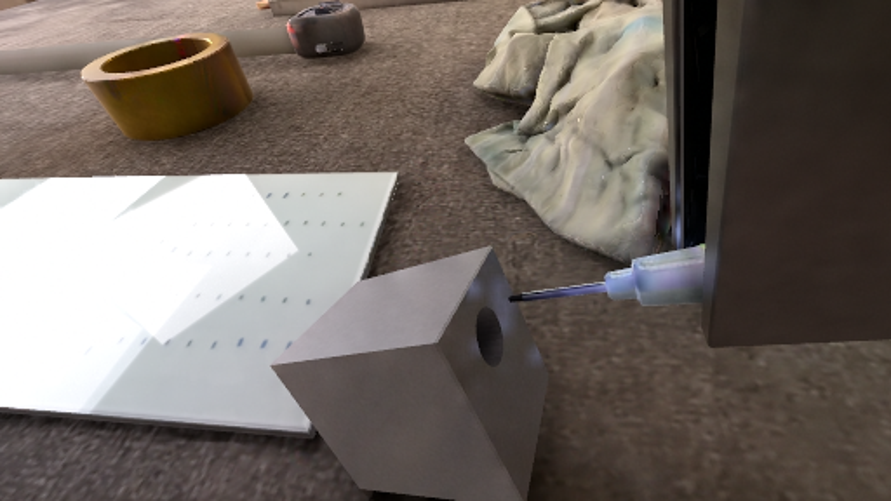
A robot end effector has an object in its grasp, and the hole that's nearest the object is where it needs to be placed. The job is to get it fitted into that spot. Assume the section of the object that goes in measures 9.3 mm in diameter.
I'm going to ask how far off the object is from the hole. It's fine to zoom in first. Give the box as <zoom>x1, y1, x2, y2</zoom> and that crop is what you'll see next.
<zoom>370, 130, 700, 460</zoom>
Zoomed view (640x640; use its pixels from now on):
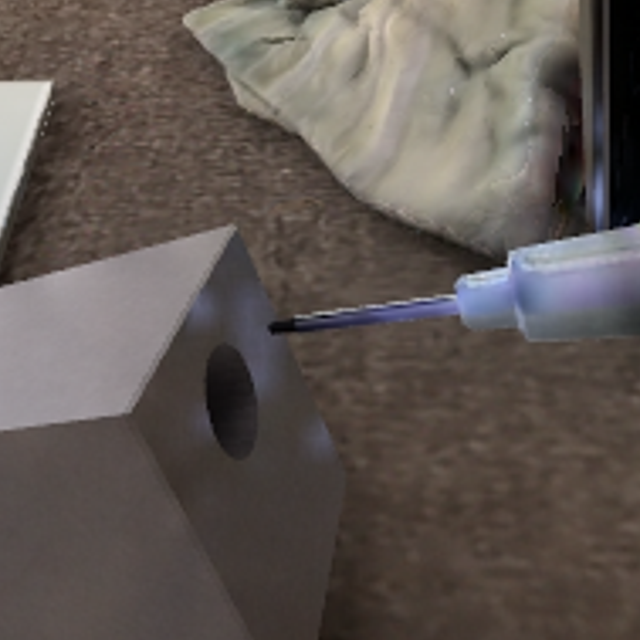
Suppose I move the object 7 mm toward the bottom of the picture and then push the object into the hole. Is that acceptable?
No. Swing the object's tail end 3 degrees toward the top of the picture and 6 degrees nearer to the camera, pivoting on its leading end. Then make that move, and guide it straight in.
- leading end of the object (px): [268, 328]
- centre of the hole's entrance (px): [233, 400]
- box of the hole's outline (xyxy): [204, 343, 258, 460]
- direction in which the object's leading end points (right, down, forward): [-0.89, 0.18, 0.42]
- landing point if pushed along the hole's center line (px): [222, 337]
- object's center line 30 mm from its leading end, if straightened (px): [589, 269]
